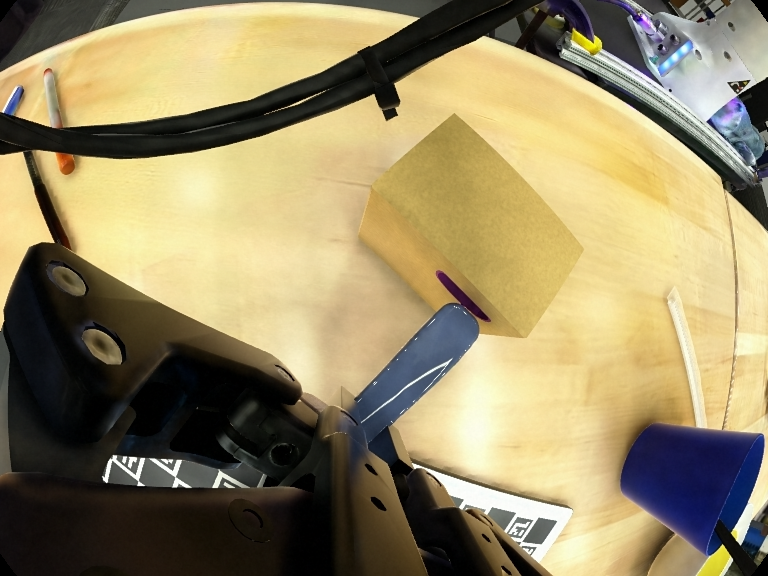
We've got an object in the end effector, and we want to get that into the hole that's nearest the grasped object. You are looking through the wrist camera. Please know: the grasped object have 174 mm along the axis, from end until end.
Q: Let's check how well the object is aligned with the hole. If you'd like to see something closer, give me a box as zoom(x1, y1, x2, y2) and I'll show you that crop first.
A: zoom(340, 230, 560, 450)
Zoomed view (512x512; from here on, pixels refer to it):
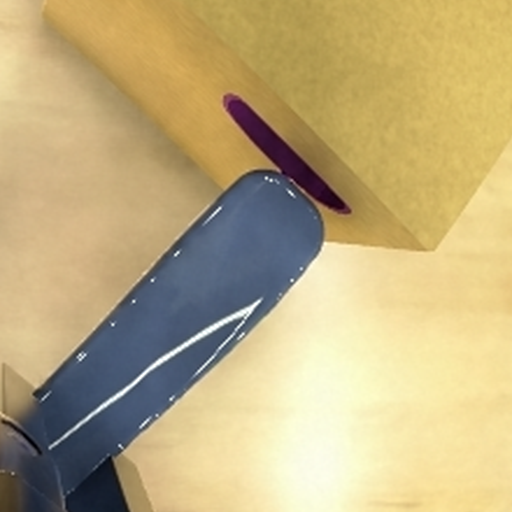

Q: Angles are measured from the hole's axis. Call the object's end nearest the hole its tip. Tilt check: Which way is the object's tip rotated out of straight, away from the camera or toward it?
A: The tip is rotated 10° toward the camera.

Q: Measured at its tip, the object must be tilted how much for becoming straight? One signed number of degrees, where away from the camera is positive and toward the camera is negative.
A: +10°

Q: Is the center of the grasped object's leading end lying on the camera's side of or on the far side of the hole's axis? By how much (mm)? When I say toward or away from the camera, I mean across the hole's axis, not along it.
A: camera's side, 0.2 mm

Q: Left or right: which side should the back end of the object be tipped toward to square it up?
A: Right

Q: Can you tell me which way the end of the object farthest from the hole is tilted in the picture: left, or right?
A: Left
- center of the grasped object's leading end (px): [300, 190]
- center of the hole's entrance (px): [282, 156]
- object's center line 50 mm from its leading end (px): [74, 423]
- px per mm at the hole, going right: 6.5
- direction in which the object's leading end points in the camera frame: [0.68, -0.73, -0.02]
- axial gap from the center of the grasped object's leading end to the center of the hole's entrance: 2.3 mm
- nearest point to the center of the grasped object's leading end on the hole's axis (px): [273, 167]
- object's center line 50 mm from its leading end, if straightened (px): [76, 443]
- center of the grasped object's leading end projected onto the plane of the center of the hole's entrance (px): [310, 179]
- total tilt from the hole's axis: 11°
